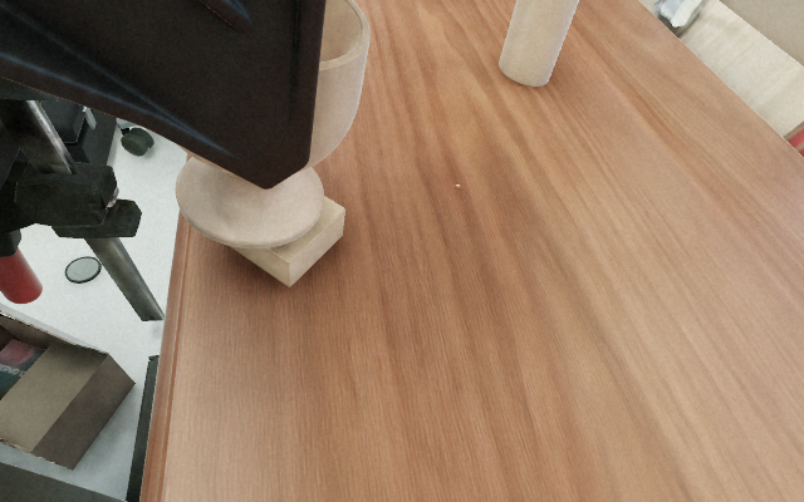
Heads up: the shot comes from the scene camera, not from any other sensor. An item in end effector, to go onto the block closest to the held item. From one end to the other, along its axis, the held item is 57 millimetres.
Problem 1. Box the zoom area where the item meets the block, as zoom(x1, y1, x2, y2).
zoom(20, 20, 380, 380)
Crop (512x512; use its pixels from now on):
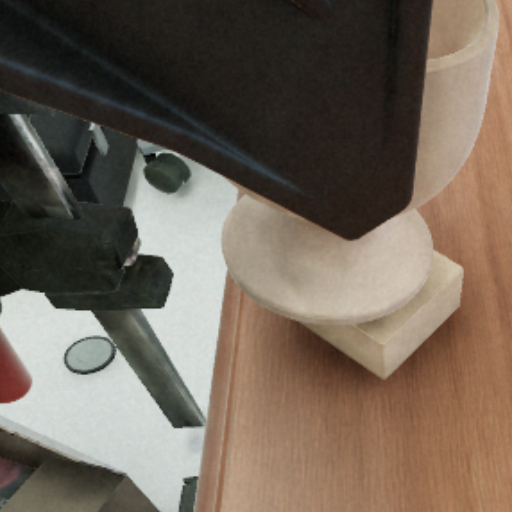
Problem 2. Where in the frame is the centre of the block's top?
[375, 270]
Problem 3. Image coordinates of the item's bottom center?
[332, 250]
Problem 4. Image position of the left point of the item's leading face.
[223, 248]
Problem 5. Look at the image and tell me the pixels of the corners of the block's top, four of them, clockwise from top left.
[276, 273], [369, 207], [466, 267], [382, 345]
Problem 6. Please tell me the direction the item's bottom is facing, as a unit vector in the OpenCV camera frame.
[-0.28, 0.58, 0.76]
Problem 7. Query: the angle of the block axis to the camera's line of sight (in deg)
41.3
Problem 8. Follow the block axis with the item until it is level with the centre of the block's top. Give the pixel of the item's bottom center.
[335, 270]
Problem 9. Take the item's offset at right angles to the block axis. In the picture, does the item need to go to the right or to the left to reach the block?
It needs to go to the right.
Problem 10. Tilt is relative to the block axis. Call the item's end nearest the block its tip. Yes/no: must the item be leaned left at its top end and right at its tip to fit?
yes
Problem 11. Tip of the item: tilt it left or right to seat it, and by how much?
Right by 5.2°
